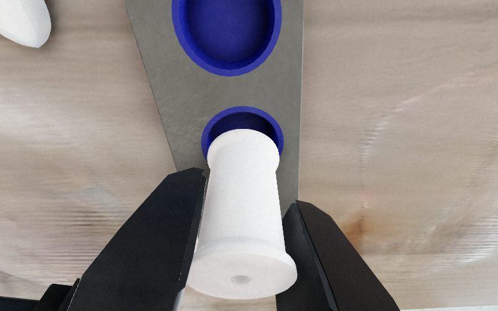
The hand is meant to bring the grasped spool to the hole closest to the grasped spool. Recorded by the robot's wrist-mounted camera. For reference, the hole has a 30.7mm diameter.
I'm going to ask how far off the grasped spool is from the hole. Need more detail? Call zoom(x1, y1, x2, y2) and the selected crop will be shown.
zoom(110, 11, 410, 311)
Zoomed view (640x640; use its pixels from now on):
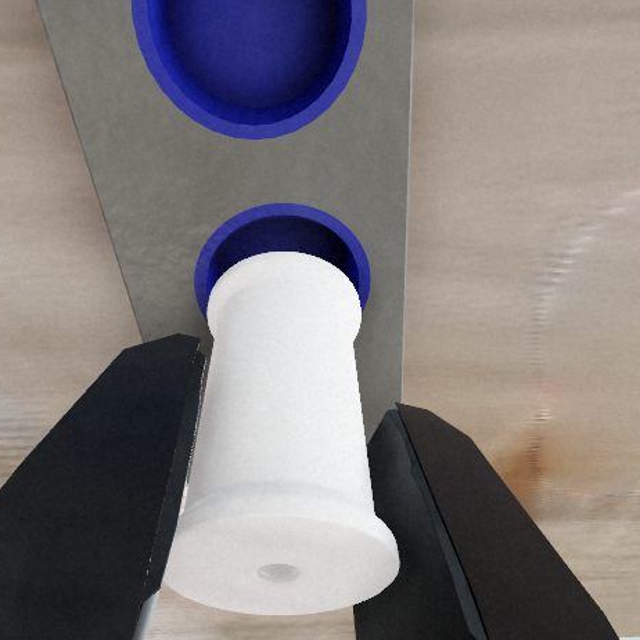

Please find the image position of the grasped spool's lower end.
[284, 313]

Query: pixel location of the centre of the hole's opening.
[283, 287]

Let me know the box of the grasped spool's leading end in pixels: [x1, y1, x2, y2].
[208, 250, 360, 364]

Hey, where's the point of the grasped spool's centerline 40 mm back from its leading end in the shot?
[279, 504]

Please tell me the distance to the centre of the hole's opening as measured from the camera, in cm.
9.9 cm

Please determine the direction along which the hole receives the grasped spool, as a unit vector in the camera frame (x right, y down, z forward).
[-0.05, -0.52, 0.85]

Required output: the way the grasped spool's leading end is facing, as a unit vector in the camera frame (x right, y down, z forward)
[0.00, -0.65, 0.76]

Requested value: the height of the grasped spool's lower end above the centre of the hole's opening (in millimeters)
3 mm

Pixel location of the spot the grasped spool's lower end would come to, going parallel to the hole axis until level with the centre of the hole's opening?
[283, 304]

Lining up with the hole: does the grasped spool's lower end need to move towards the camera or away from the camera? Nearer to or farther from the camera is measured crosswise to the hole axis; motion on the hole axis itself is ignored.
Towards

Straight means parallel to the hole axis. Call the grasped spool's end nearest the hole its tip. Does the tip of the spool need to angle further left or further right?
Further left

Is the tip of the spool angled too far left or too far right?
Too far right

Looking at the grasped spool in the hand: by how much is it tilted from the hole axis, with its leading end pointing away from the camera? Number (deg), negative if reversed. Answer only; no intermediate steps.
-9

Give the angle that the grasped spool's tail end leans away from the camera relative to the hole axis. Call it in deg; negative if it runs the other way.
9
